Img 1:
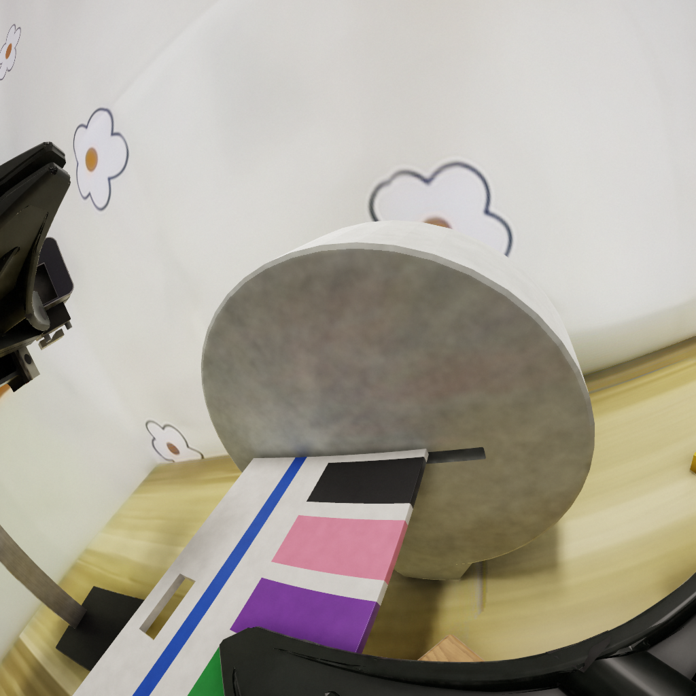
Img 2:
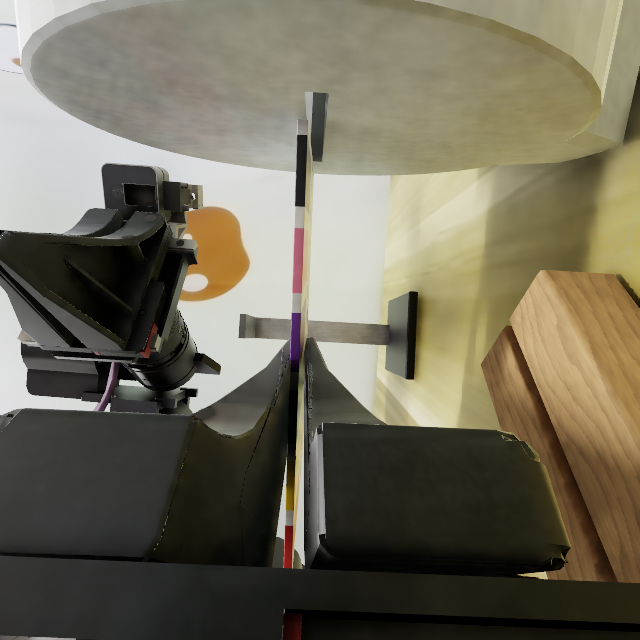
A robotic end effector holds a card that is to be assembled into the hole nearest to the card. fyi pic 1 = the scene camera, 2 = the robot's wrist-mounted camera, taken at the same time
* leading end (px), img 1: (327, 458)
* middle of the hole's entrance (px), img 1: (371, 461)
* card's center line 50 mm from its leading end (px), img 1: (263, 567)
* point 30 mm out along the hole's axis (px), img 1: (339, 526)
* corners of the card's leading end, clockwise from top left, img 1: (254, 457), (425, 448), (428, 454), (257, 462)
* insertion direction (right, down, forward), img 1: [0.36, -0.47, 0.81]
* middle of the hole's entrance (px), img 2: (316, 138)
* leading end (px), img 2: (308, 151)
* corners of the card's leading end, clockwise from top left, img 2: (297, 119), (308, 119), (314, 170), (307, 170)
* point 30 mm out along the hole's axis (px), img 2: (311, 230)
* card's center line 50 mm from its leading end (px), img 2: (303, 284)
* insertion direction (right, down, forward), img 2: [0.06, -0.97, -0.22]
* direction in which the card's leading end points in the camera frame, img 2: [0.05, -0.98, -0.21]
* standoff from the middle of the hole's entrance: 1.0 mm
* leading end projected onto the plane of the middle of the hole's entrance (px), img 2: (308, 148)
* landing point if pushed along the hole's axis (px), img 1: (328, 456)

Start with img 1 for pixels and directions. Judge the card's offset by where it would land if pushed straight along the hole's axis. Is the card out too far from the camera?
Yes

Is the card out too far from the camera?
Yes

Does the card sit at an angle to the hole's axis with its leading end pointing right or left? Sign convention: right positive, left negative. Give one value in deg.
-1

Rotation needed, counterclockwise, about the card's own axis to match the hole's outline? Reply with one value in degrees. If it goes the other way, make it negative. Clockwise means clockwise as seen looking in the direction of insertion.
-1

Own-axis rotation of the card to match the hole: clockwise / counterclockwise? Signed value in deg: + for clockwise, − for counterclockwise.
1

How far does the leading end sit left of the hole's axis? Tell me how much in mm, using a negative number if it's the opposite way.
14.8

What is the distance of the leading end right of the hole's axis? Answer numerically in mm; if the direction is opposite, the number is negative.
-14.8
